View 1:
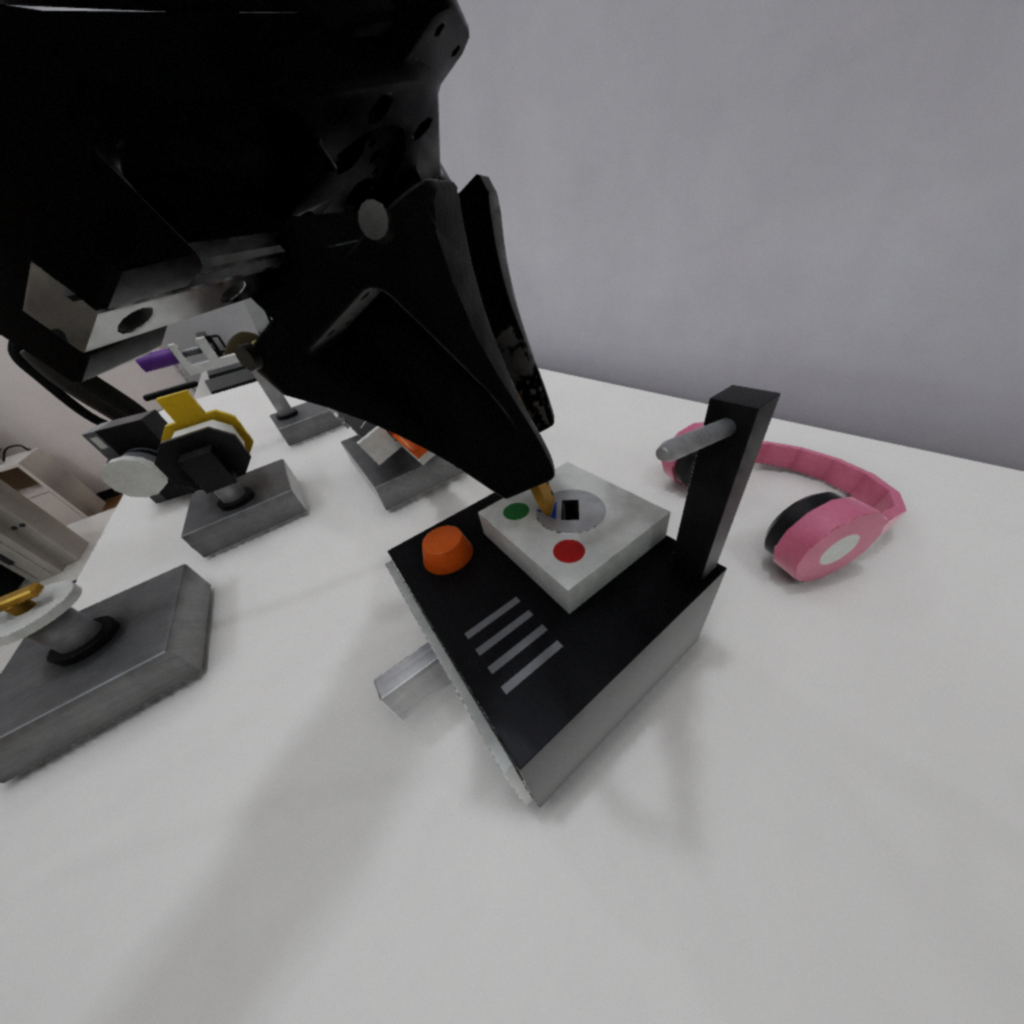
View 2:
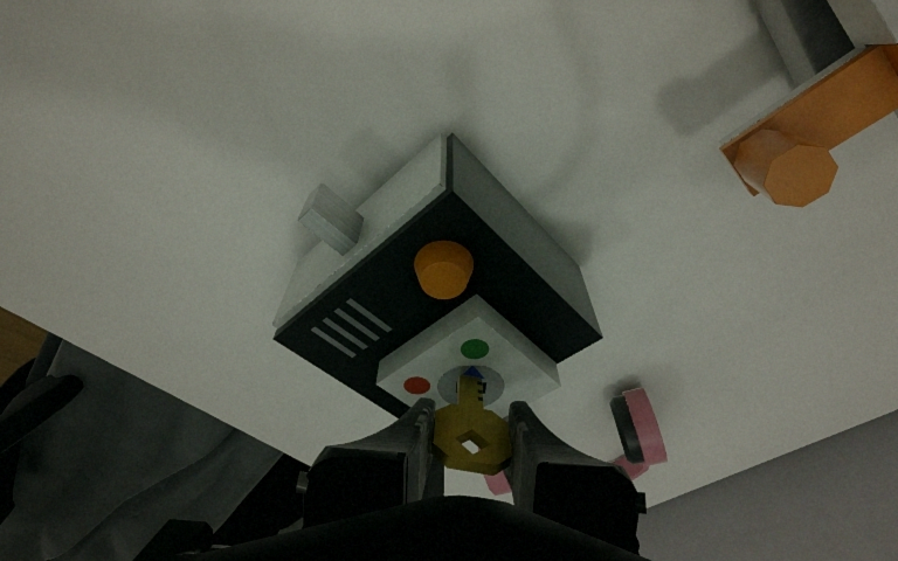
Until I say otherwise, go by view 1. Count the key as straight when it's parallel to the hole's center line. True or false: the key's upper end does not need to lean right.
false
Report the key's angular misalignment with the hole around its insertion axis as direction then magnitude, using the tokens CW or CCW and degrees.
CW 9
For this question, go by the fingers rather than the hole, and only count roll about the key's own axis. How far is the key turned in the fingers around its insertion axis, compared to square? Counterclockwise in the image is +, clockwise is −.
-9°
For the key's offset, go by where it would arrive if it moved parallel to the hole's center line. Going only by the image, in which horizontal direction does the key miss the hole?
Leftward
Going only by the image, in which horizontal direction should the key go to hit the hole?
Rightward
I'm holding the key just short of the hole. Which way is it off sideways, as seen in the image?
Left.
